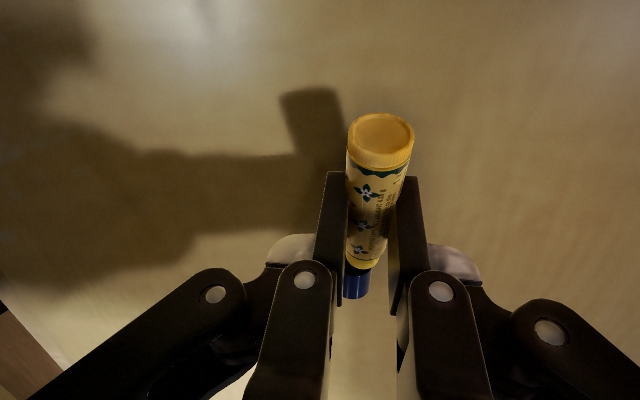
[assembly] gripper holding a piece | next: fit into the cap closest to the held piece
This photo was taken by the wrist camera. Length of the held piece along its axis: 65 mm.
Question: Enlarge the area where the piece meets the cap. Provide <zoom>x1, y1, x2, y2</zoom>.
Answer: <zoom>300, 100, 500, 300</zoom>
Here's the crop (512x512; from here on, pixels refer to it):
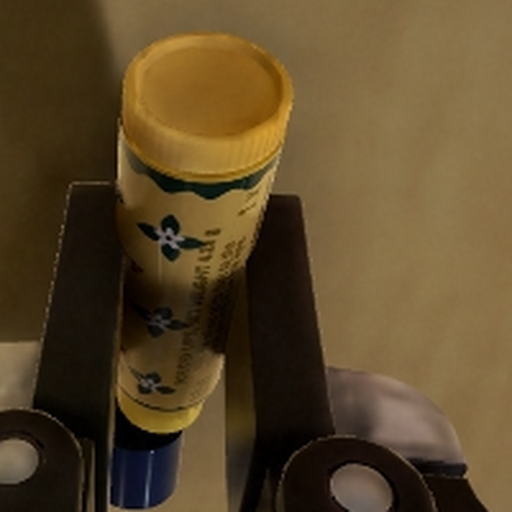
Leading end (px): (159, 397)
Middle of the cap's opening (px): (136, 414)
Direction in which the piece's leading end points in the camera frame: [0.04, 0.59, 0.80]
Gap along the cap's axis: 4.3 mm
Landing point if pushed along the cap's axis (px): (157, 417)
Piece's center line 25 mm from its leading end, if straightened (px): (169, 267)
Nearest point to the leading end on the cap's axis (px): (137, 395)

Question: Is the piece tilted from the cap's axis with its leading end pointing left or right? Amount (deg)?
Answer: 1° left

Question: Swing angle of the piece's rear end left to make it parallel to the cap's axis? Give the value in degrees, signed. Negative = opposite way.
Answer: 1

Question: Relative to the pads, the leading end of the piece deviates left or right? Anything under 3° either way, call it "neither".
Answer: neither

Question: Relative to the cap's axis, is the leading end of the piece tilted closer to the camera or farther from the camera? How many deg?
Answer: 20° farther

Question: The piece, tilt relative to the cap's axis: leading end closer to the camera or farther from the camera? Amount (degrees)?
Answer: 20° farther
